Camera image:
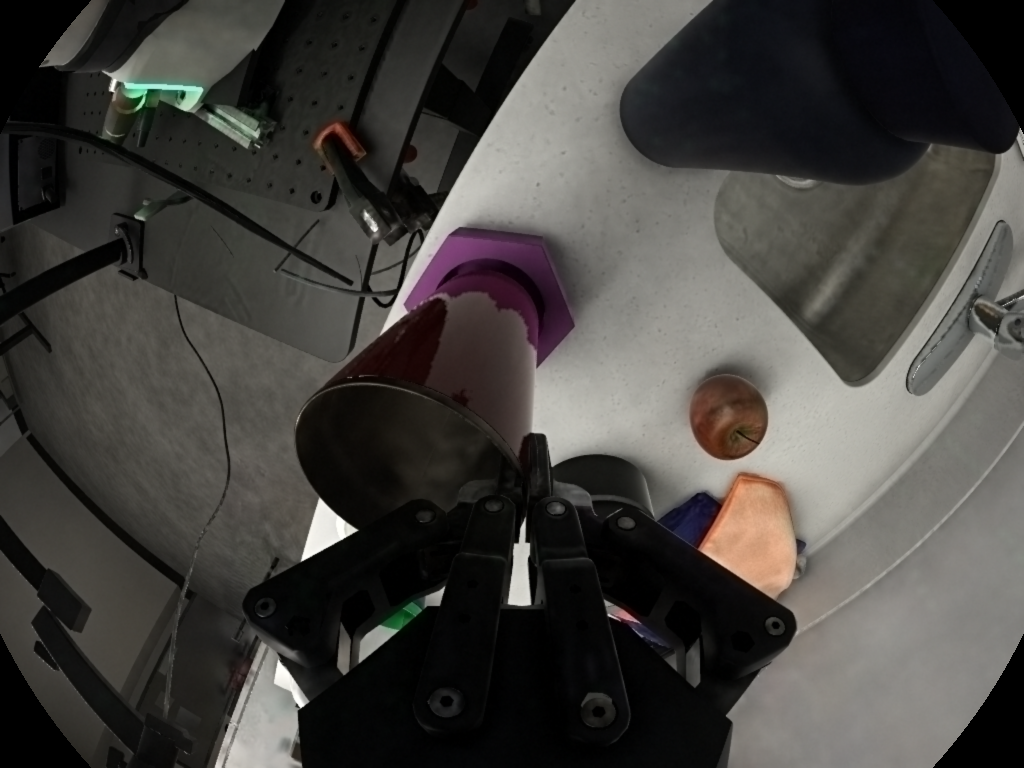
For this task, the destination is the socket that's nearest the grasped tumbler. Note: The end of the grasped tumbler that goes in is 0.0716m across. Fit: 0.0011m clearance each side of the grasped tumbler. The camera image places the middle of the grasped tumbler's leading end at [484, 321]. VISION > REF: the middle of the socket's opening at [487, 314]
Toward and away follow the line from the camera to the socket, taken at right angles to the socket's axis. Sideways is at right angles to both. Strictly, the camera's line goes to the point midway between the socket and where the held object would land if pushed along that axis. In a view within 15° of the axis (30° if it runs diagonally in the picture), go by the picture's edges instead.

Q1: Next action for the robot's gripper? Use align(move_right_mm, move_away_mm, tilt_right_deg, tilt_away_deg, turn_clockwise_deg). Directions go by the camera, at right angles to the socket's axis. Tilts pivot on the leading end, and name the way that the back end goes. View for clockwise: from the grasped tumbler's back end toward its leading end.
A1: align(0.2, -3.4, 3, -3, 0)

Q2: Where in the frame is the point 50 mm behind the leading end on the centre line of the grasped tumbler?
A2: [464, 359]

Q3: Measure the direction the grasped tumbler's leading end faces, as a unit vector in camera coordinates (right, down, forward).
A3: [0.15, -0.54, 0.83]
